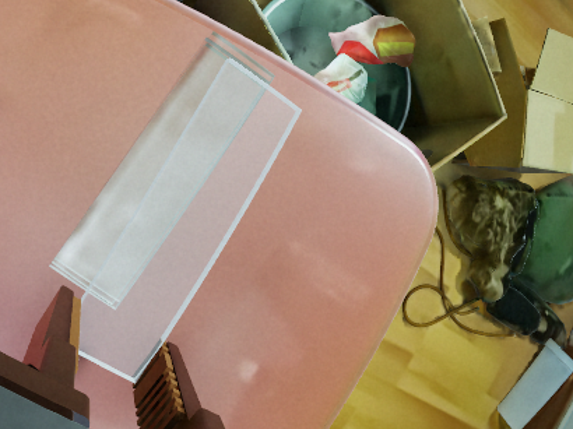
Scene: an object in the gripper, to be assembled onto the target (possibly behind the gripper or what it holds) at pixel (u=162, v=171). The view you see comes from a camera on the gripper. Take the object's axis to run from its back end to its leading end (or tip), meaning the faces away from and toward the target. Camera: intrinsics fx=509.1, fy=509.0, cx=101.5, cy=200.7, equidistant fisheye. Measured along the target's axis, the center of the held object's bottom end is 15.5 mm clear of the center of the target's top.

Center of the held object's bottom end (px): (181, 222)
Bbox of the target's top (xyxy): [47, 35, 271, 311]
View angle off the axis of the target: 7.0°
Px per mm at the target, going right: 3.1
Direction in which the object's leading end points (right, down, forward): [-0.11, -0.09, 0.99]
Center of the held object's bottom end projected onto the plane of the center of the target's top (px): (174, 218)
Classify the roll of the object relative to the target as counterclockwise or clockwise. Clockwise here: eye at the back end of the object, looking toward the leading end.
Counterclockwise
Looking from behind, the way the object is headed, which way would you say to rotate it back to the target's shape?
Clockwise.
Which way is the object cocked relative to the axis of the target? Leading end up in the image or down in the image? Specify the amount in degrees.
Up, 2.8°
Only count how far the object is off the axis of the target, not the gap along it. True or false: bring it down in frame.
False
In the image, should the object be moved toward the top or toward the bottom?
Top
